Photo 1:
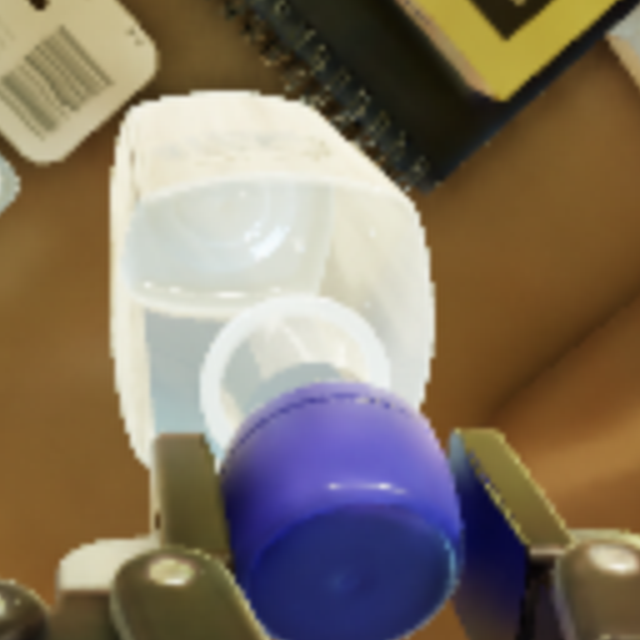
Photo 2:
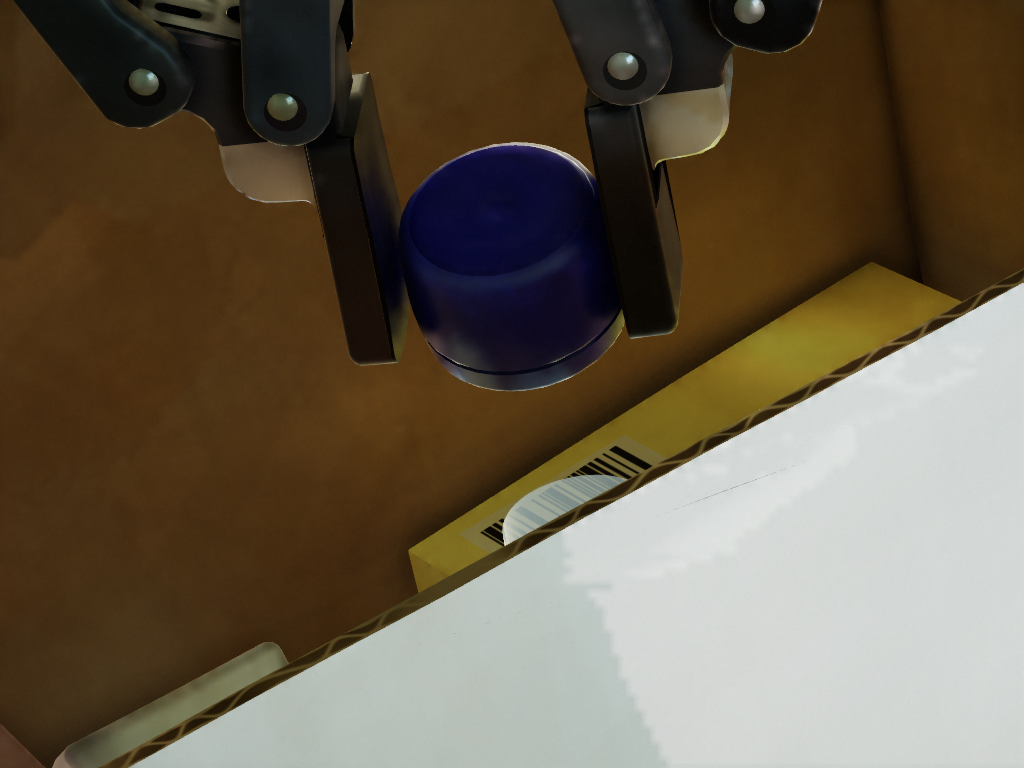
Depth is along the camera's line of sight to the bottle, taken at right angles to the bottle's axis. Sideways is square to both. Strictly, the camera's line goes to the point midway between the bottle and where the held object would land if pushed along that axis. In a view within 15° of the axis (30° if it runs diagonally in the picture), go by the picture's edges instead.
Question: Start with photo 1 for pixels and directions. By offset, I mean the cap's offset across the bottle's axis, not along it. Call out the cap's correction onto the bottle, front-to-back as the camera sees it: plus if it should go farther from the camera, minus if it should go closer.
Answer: +7.7 mm

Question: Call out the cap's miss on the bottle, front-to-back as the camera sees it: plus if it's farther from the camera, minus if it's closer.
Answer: -7.7 mm

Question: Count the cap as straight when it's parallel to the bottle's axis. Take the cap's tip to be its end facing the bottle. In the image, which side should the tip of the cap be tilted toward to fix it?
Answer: Left

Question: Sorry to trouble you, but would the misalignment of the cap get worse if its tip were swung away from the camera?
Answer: No

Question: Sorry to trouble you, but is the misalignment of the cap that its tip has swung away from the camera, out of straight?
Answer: No
